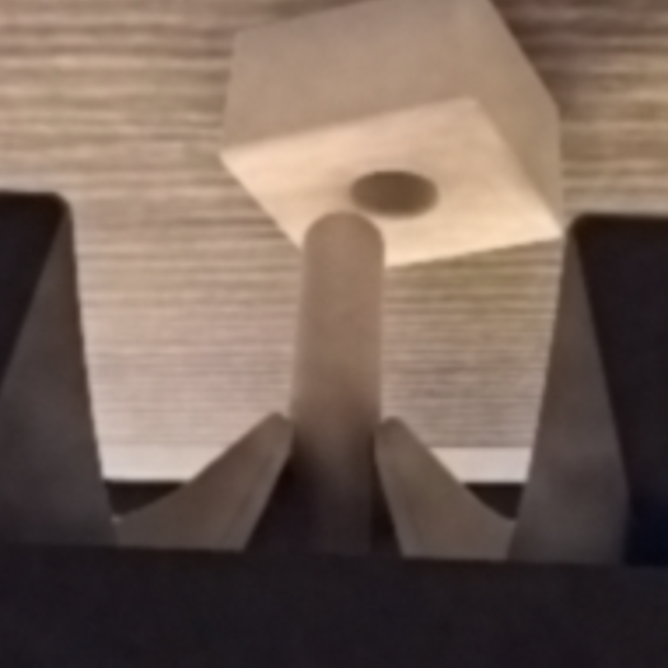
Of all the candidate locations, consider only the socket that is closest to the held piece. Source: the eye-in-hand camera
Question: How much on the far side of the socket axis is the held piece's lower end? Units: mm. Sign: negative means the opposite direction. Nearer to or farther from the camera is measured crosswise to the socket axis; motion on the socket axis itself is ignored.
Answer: -1
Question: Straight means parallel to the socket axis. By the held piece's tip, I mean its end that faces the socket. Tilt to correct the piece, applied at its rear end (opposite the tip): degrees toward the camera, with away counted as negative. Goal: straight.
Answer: -18°
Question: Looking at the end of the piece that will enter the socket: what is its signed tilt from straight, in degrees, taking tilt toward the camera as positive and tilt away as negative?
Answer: -18°
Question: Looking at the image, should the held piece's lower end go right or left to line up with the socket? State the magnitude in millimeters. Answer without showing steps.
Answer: 5 mm right
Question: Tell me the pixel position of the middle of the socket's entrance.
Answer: (394, 197)
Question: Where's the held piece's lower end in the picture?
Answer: (343, 242)
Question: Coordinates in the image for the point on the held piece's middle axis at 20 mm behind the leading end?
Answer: (332, 420)
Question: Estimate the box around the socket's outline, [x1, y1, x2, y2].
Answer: [350, 174, 438, 220]
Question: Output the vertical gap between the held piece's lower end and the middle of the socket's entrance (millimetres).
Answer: 5
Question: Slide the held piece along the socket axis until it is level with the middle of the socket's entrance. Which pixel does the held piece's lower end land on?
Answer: (346, 191)
